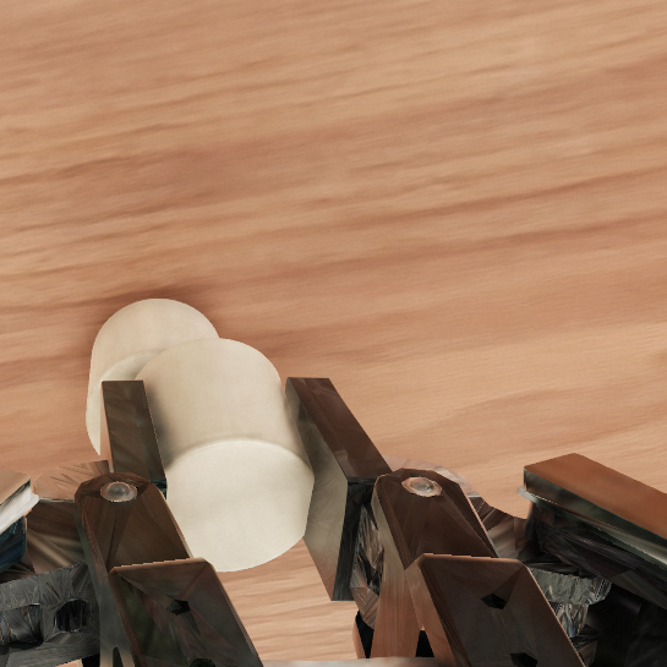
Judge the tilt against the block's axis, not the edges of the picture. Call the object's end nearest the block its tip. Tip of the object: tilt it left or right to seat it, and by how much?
Right by 2°
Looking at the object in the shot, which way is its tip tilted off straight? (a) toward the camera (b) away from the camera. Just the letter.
a
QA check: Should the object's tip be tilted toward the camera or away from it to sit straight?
The tip should be tilted 10° away from the camera.
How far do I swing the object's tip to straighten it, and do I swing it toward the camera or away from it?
10°, away from the camera
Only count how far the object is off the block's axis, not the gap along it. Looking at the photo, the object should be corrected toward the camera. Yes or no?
No
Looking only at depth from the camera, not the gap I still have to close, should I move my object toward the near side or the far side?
Toward the far side.
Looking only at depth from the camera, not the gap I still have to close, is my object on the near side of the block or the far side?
It's on the near side.
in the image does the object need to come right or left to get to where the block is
left
